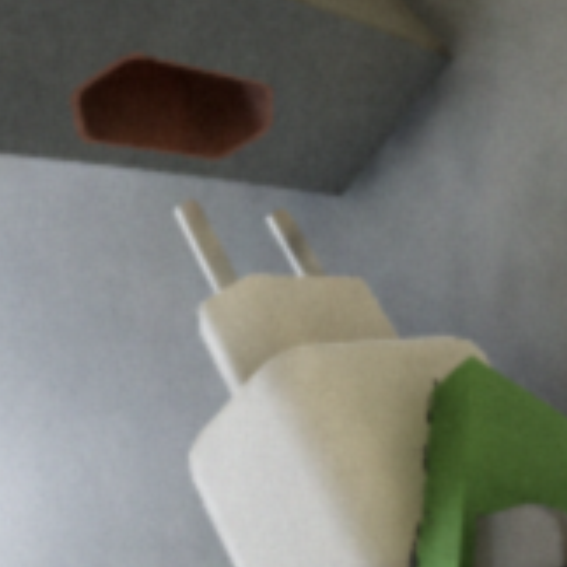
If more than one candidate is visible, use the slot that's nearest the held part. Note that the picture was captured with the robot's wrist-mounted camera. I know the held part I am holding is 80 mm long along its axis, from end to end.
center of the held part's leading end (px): (234, 213)
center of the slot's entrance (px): (179, 111)
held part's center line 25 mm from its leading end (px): (308, 345)
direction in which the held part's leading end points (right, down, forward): [-0.46, -0.81, 0.37]
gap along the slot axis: 11.5 mm
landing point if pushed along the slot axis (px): (205, 162)
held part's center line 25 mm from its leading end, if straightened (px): (308, 341)

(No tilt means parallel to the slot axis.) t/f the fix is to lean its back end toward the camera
true

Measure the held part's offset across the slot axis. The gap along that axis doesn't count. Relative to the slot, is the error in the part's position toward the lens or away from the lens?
Away from the lens

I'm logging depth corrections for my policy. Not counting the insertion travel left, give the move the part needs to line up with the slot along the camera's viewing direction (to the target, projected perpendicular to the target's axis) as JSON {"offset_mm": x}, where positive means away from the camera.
{"offset_mm": -13.6}
